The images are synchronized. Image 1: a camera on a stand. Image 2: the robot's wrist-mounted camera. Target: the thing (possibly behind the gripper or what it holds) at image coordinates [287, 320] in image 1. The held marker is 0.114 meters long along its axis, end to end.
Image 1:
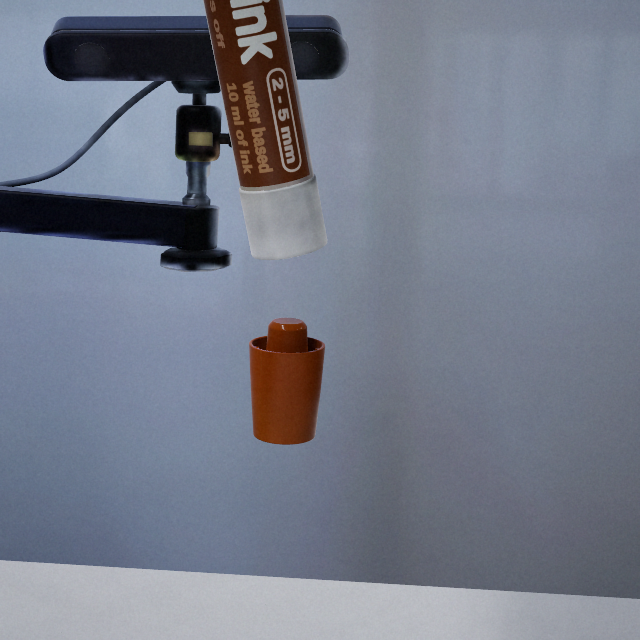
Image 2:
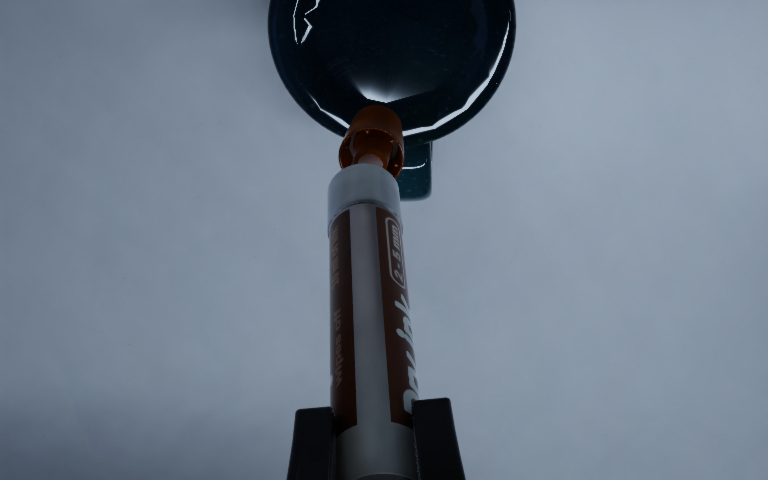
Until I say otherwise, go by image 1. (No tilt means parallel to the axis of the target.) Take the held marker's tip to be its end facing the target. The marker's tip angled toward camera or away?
away

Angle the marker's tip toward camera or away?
toward

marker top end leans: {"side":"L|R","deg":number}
{"side":"L","deg":12}
